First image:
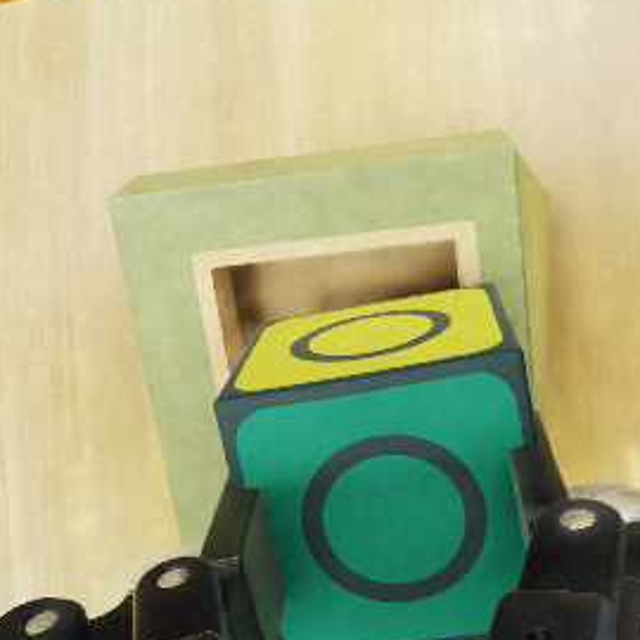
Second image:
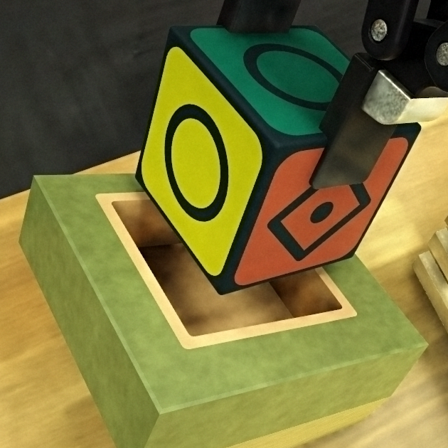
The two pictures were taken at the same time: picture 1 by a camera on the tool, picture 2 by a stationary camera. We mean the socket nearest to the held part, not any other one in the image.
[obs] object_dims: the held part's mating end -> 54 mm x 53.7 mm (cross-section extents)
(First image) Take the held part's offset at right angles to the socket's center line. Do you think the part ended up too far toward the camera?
No
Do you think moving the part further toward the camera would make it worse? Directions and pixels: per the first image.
No
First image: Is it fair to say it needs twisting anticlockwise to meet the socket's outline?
No
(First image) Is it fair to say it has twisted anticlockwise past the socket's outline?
Yes
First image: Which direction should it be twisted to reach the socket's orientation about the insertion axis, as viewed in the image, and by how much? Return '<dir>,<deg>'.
clockwise,4
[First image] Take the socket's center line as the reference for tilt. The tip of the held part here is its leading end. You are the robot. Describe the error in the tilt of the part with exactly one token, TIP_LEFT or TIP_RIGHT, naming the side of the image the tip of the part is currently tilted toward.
TIP_RIGHT
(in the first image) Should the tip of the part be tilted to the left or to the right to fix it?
The tip should be tilted to the left.
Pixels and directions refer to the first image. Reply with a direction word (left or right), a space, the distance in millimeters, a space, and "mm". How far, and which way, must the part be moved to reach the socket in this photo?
left 11.2 mm
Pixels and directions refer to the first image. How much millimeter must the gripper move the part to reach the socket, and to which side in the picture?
11.2 mm to the left
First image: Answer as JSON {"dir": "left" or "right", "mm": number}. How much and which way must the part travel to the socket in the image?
{"dir": "left", "mm": 11.2}
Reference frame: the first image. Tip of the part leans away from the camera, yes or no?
Yes
